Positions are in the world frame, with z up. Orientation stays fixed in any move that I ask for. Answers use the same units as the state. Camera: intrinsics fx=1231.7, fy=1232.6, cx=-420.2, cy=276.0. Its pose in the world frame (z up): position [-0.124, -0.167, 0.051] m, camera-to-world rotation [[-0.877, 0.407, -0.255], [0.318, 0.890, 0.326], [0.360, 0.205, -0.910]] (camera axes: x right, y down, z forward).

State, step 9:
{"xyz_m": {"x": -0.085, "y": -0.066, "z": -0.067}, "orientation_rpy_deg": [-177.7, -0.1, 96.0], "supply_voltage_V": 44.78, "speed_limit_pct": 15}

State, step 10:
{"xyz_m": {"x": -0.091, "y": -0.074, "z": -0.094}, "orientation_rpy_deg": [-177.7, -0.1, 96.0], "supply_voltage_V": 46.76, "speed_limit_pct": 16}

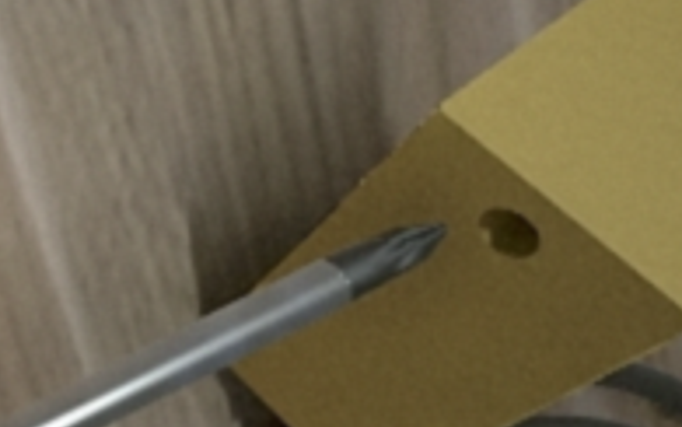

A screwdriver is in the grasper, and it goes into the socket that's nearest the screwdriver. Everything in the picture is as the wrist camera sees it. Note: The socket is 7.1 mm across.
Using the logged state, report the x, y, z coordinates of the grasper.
{"x": -0.091, "y": -0.074, "z": -0.094}

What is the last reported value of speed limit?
16%

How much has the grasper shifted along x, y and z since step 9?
{"x": -0.006, "y": -0.008, "z": -0.027}

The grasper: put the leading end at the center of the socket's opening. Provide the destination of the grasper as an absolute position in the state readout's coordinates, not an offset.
{"x": -0.096, "y": -0.071, "z": -0.090}
